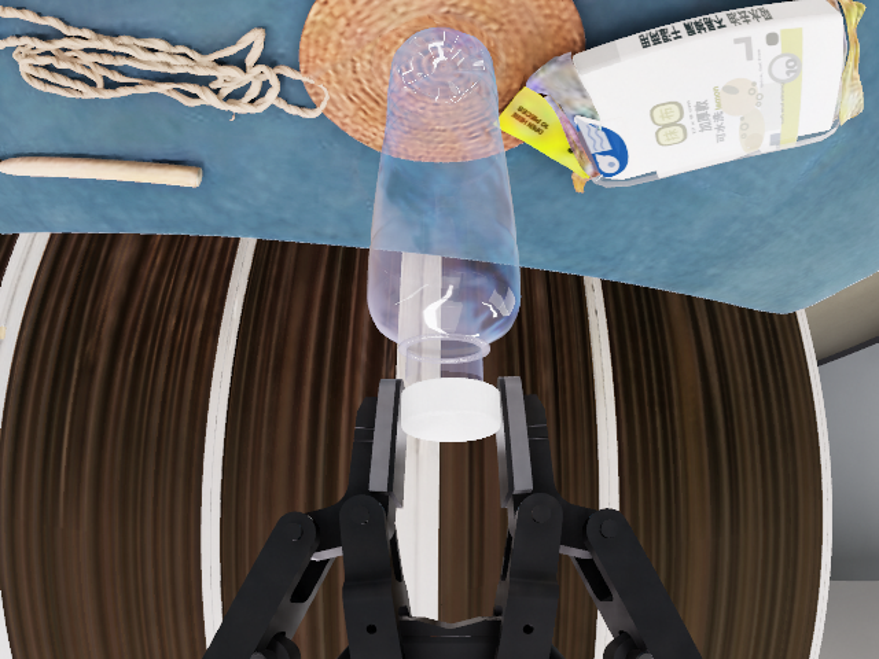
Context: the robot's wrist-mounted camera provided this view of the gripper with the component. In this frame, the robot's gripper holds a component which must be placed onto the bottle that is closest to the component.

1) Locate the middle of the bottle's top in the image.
(444, 352)

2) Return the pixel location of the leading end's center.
(450, 397)

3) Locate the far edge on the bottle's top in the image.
(444, 364)

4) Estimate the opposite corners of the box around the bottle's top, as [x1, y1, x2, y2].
[397, 337, 490, 364]

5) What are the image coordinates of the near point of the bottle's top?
(443, 337)

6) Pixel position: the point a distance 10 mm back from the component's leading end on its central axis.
(450, 427)

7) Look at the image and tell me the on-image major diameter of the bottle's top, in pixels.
93

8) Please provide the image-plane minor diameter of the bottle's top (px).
27

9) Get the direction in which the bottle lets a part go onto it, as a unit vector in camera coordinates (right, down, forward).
[0.00, -0.94, 0.34]

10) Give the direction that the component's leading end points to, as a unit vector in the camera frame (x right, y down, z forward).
[0.00, -0.86, 0.51]

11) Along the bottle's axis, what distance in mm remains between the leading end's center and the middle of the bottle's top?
15.7 mm

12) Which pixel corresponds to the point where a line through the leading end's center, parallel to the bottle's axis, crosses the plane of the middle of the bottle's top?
(450, 350)

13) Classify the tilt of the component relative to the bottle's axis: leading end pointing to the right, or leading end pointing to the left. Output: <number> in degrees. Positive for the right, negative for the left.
0

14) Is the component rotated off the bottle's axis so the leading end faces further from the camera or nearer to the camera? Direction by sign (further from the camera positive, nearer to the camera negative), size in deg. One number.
11

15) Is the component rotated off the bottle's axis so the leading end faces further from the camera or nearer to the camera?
Further
